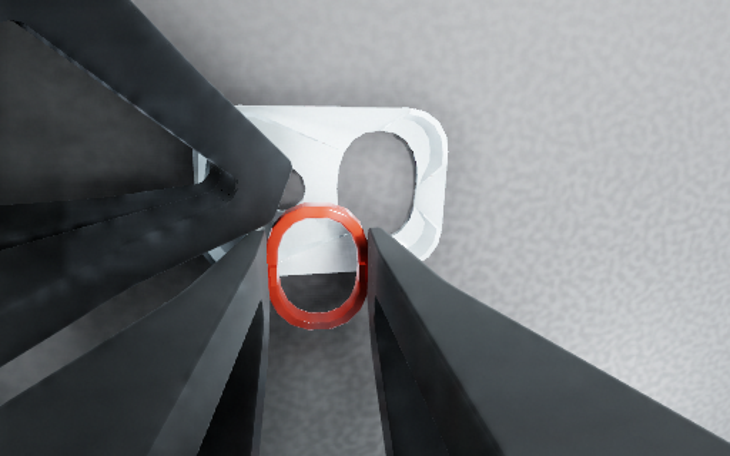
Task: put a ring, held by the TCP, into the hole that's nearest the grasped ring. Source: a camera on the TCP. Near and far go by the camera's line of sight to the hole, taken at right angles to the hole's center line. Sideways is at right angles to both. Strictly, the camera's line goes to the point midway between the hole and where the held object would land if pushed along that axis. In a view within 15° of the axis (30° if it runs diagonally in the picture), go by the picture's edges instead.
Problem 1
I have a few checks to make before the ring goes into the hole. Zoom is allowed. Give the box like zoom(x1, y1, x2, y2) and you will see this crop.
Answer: zoom(60, 0, 510, 450)
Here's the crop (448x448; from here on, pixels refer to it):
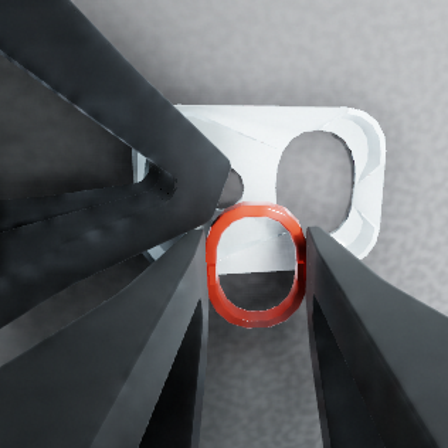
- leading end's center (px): (256, 262)
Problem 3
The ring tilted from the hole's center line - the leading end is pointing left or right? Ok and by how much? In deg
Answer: right, 7.4°
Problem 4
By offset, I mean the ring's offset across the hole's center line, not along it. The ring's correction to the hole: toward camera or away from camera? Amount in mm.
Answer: Toward camera, 13 mm.
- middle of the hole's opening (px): (264, 193)
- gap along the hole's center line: 3 mm
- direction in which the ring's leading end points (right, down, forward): [-0.10, -0.35, 0.93]
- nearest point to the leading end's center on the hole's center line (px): (267, 196)
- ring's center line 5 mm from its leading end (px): (256, 272)
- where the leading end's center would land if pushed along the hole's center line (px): (254, 257)
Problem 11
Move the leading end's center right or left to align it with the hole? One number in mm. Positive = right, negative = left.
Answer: 8
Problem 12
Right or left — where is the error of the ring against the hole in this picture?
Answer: Left
